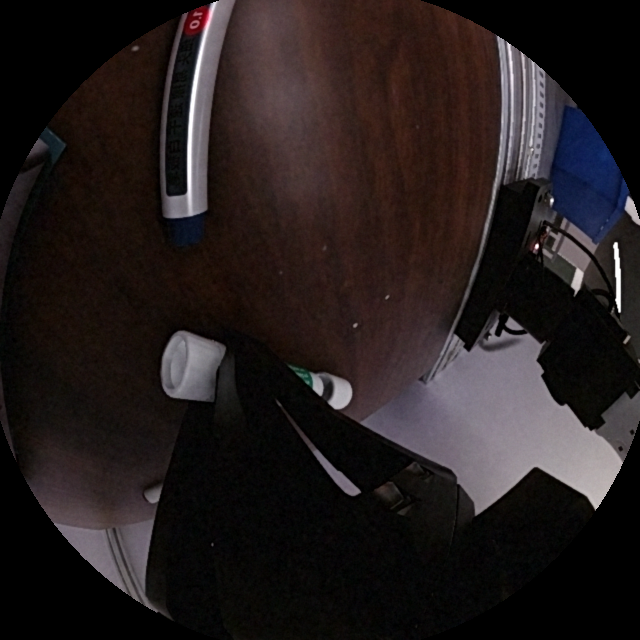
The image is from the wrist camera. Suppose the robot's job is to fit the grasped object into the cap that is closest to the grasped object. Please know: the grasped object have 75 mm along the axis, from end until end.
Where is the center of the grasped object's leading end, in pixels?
(311, 388)
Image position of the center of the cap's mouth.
(318, 389)
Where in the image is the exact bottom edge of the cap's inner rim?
(315, 405)
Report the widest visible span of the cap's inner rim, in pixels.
31
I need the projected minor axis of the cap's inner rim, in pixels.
27
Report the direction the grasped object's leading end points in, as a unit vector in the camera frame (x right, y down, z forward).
[0.47, 0.31, 0.82]
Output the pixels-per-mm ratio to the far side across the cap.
1.6
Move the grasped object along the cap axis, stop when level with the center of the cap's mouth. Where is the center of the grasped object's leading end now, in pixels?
(315, 388)
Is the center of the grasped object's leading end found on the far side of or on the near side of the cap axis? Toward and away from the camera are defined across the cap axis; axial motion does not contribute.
far side
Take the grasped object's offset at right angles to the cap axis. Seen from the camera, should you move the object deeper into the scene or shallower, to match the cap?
Shallower
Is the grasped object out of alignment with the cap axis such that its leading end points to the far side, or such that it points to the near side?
far side
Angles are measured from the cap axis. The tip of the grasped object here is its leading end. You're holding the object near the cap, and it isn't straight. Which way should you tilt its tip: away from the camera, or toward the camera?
toward
